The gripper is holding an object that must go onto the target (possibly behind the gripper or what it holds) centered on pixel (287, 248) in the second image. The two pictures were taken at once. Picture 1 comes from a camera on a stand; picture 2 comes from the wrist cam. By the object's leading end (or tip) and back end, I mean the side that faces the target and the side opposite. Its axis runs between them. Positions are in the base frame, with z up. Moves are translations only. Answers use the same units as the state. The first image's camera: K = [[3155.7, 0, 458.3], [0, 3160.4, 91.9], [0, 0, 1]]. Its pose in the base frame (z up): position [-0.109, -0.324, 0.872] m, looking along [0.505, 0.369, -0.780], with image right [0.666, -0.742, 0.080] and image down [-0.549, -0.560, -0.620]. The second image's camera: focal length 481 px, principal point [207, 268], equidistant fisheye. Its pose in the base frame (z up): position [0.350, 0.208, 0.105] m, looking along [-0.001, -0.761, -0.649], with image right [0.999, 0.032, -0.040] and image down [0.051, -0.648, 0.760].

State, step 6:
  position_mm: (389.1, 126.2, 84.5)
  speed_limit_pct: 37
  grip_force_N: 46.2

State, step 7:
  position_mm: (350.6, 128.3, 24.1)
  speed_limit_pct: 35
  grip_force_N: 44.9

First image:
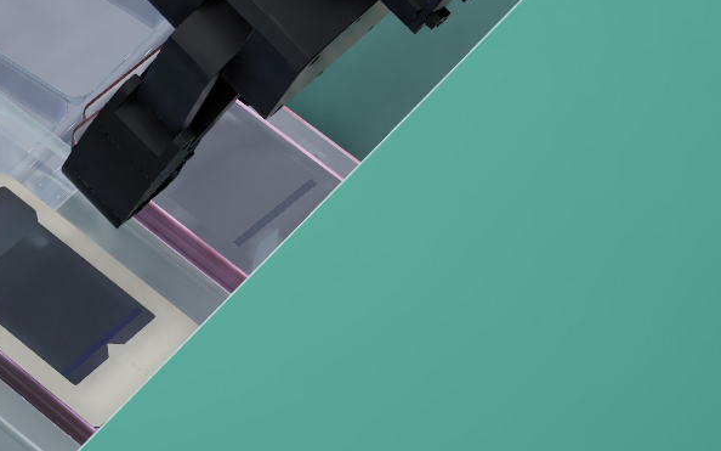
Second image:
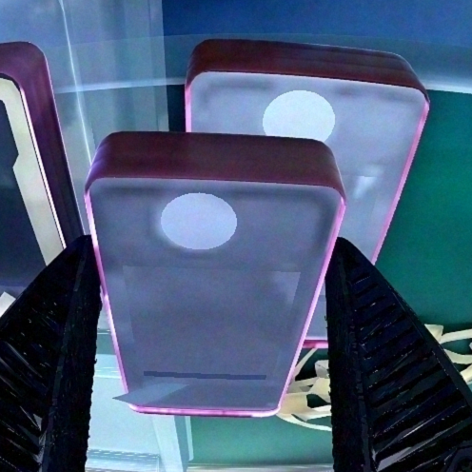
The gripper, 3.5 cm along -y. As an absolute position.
(350.6, 93.3, 24.1)
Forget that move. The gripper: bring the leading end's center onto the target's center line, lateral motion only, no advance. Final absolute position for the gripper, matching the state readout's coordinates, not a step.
(370.8, 146.1, 24.1)
